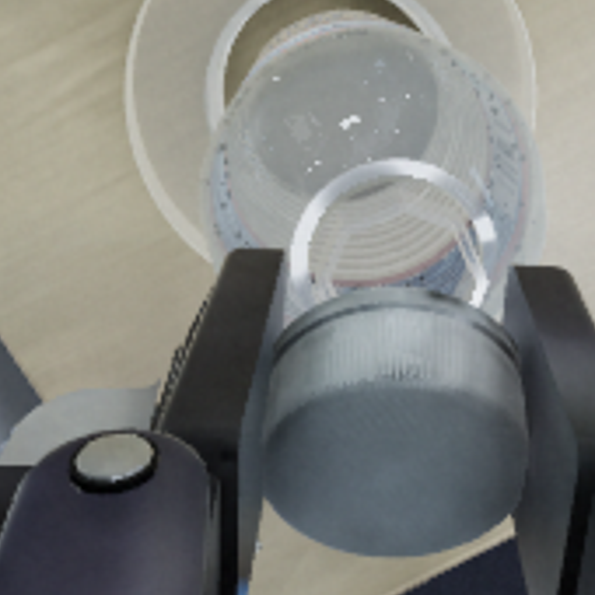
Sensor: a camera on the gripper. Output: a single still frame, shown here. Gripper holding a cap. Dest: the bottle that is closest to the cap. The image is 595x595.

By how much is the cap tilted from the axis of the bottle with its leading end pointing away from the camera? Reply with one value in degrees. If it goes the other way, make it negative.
-19
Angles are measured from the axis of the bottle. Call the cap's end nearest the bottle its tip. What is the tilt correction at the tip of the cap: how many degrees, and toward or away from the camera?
19° away from the camera
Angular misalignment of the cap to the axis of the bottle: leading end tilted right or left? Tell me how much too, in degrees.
10° right
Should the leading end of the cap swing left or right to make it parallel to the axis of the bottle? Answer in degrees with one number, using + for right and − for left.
-10
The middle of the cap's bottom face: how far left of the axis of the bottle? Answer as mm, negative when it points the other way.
4.2
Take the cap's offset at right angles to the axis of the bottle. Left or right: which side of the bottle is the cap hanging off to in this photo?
left
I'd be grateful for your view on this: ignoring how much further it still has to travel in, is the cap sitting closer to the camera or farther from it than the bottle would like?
farther
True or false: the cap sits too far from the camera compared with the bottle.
True
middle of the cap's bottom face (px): (394, 386)
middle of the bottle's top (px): (403, 285)
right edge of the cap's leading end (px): (524, 365)
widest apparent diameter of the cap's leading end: 262 px
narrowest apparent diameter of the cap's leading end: 187 px
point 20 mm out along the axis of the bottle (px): (422, 343)
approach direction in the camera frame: [-0.12, -0.20, 0.97]
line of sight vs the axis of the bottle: 20°
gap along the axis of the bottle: 23.9 mm
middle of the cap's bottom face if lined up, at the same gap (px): (427, 357)
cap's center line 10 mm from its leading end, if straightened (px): (405, 430)
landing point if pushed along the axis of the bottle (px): (377, 308)
